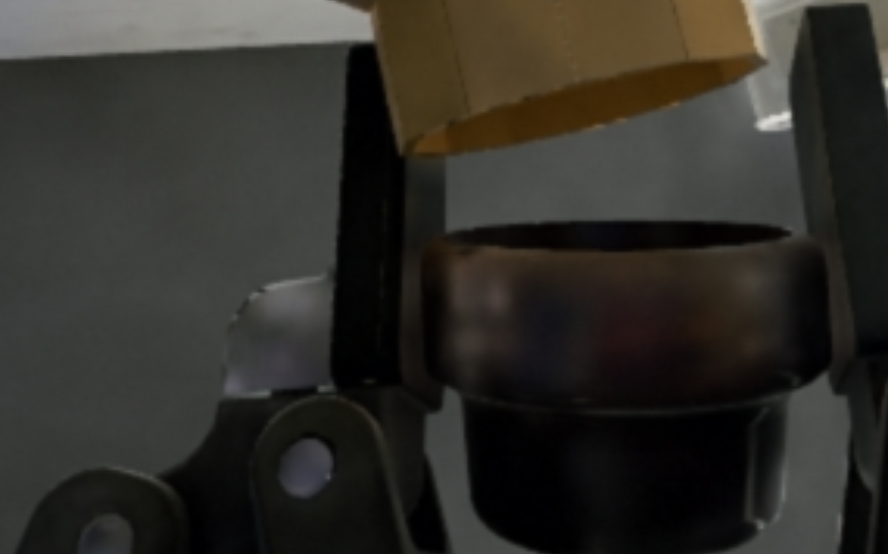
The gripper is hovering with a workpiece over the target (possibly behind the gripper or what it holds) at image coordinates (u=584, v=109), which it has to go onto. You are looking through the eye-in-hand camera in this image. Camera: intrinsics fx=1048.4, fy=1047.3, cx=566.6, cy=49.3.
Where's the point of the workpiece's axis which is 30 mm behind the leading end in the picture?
(624,503)

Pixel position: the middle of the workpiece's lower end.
(619,232)

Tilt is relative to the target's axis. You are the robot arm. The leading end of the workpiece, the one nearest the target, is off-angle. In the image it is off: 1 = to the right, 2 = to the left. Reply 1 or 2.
1

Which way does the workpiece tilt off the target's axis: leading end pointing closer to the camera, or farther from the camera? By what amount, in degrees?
Closer, 5 deg

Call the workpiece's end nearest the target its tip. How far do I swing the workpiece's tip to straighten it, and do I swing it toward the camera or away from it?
5°, away from the camera

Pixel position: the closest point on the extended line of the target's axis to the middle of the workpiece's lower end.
(615,232)

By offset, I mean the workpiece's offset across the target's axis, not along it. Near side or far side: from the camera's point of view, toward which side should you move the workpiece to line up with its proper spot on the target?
Near side

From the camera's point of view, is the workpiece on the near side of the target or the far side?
The far side.

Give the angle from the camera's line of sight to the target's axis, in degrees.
83 deg

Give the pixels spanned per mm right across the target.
9.7

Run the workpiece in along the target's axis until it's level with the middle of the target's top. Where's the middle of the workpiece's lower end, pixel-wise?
(592,123)

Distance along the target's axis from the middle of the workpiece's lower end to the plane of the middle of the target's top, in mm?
12.8 mm

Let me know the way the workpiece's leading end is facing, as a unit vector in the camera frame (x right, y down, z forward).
[-0.01, -1.00, 0.08]
